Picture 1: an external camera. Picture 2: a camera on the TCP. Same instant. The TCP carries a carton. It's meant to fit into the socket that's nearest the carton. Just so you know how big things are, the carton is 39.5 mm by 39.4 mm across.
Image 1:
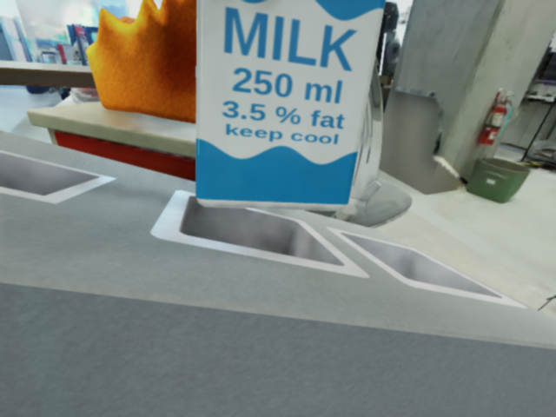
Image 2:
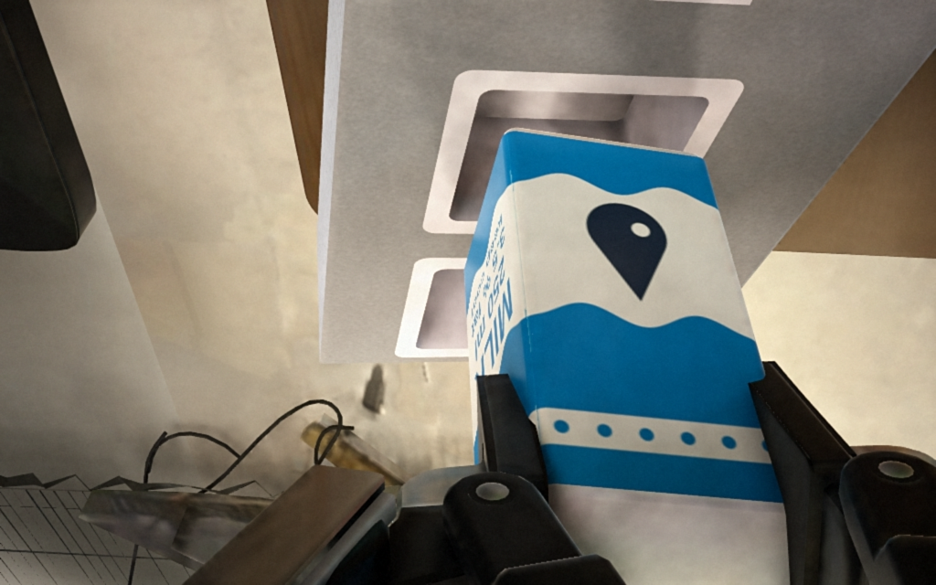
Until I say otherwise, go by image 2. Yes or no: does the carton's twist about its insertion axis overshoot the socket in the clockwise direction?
Yes

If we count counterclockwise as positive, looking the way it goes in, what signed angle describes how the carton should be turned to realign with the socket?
3°

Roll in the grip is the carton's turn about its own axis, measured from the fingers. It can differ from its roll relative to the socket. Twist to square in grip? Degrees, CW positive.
-12°

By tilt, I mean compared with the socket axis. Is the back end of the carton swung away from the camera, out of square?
No

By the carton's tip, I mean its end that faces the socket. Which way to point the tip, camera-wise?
Toward the camera.
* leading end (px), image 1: (265, 192)
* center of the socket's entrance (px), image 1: (256, 225)
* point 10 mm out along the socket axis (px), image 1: (265, 196)
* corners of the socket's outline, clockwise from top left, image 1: (189, 194), (296, 221), (348, 267), (177, 233)
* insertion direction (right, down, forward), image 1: [-0.30, 0.94, 0.16]
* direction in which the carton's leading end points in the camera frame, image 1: [-0.10, 0.95, 0.30]
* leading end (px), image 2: (577, 210)
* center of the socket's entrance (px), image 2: (570, 163)
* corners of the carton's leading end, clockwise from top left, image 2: (504, 121), (703, 148), (638, 284), (463, 265)
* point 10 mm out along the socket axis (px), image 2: (577, 205)
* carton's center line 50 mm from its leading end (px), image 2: (609, 418)
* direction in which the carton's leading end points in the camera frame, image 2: [-0.04, -0.75, 0.66]
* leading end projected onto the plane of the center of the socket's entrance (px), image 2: (569, 163)
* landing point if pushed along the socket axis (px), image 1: (255, 225)
